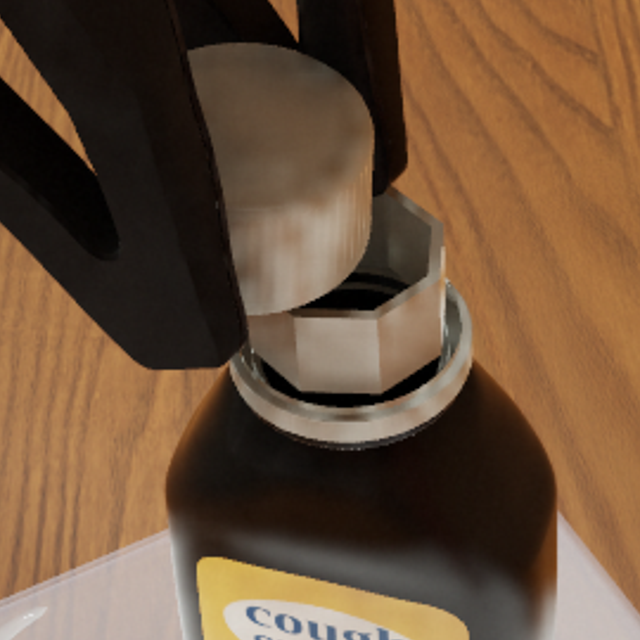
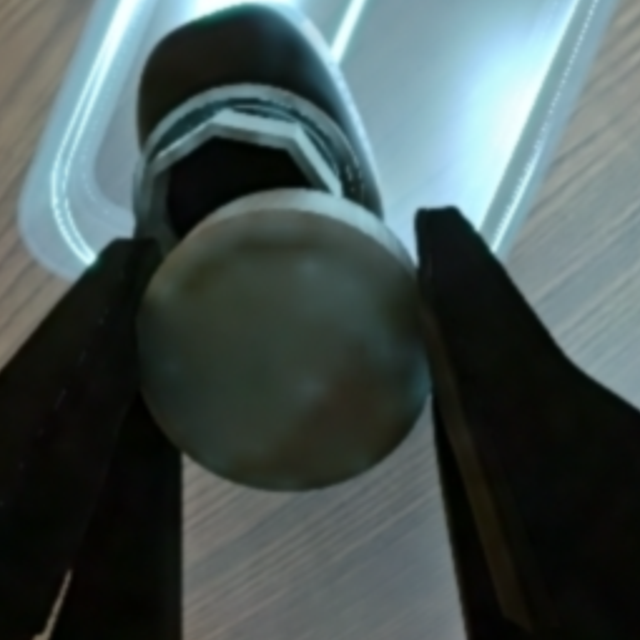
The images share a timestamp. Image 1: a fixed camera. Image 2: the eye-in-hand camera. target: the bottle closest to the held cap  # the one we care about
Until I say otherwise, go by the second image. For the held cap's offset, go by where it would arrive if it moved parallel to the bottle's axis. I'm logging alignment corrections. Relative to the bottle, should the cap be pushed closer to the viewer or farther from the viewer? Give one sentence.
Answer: It should be pushed closer to the viewer.
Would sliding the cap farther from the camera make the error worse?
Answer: Yes
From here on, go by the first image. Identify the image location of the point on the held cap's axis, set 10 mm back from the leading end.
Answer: [242, 159]
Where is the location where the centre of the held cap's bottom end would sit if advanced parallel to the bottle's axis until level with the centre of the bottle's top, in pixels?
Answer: [244, 246]
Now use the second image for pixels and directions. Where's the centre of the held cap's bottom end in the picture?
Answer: [292, 320]
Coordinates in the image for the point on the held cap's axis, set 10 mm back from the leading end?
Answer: [286, 344]
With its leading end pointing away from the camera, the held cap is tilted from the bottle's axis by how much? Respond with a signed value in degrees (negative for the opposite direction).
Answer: 5
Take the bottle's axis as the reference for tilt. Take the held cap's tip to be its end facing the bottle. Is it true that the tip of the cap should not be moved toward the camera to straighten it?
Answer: No
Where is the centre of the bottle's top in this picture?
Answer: [235, 227]
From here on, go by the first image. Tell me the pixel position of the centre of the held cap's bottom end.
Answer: [242, 221]
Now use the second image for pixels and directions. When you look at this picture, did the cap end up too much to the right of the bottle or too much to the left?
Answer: right
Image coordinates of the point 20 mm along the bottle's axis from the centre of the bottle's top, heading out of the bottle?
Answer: [212, 278]
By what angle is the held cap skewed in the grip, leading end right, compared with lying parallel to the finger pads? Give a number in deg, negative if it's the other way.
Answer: 0
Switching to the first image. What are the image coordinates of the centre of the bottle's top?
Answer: [343, 249]
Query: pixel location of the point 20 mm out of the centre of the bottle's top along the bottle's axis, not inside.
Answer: [335, 117]
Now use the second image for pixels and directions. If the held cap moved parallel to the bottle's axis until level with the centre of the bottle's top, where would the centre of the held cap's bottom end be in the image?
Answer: [294, 309]
